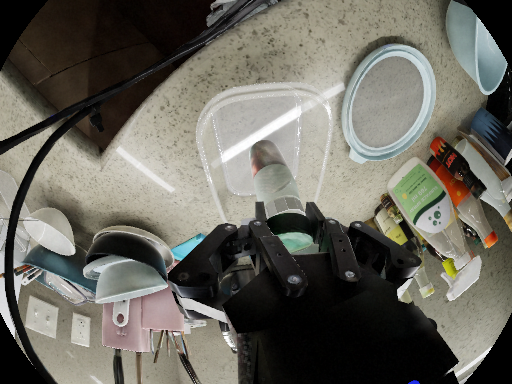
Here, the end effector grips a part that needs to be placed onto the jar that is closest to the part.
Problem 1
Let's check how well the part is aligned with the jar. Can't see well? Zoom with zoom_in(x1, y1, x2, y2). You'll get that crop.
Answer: zoom_in(250, 170, 350, 270)
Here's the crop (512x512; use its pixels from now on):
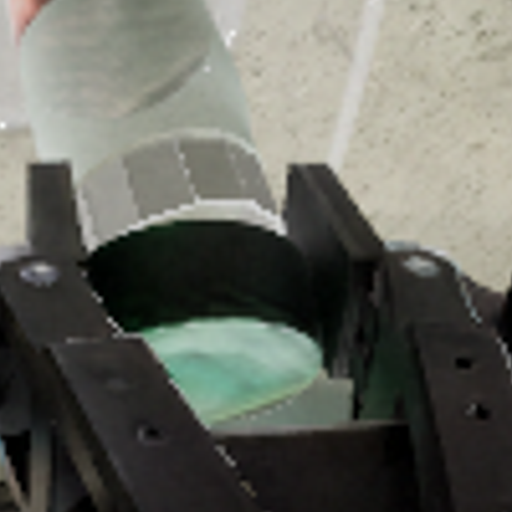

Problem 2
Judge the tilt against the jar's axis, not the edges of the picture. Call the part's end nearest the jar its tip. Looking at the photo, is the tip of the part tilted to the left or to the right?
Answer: To the right.

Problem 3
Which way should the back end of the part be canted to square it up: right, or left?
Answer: It should be canted right.

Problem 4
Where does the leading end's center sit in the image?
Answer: (186, 287)

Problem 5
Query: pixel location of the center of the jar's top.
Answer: (187, 265)

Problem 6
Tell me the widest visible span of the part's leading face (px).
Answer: 248 px

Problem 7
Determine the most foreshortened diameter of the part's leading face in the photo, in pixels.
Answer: 127 px

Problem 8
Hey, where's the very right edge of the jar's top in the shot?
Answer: (286, 232)

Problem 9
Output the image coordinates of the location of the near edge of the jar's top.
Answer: (169, 208)

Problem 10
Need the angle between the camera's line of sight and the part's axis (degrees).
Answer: 60°

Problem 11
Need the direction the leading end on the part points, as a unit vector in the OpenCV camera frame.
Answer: [-0.01, -0.76, 0.65]

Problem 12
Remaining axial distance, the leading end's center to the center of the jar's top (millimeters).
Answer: 6.0 mm

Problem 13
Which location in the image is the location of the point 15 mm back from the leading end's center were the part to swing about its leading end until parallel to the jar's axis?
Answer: (210, 365)

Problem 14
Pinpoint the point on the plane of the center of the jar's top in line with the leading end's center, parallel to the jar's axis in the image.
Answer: (177, 258)
